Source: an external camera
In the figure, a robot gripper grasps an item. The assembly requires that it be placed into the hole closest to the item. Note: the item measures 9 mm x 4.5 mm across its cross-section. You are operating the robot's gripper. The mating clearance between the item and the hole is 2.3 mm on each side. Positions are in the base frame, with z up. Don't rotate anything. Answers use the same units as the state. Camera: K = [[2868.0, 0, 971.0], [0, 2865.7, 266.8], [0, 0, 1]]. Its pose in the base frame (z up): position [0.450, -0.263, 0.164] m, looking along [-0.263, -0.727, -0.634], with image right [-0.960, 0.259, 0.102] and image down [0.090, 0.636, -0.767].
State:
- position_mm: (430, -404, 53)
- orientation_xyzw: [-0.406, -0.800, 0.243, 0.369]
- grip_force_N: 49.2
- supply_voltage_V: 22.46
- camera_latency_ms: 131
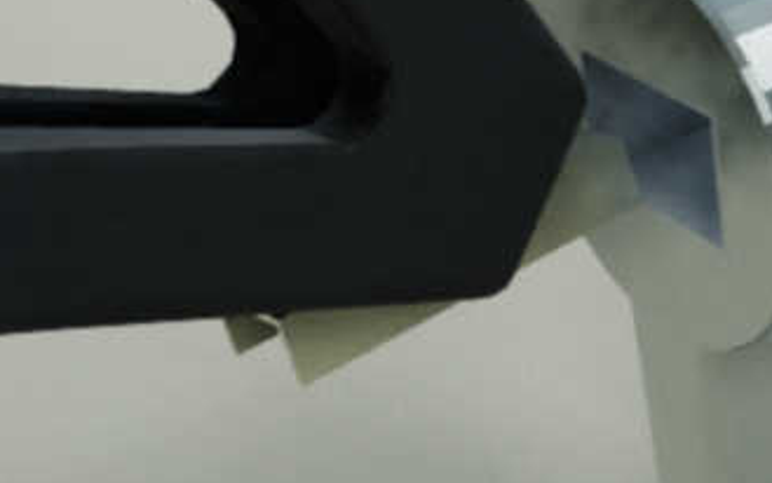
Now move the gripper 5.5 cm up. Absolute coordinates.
(430, -404, 108)
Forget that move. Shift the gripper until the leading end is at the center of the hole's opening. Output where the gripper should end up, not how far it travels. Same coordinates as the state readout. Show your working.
Now at (430, -404, 53)
Move by (-3, 2, 3)
x: 430 - 3 = 427
y: -404 + 2 = -402
z: 53 + 3 = 56
Final answer: (427, -402, 56)
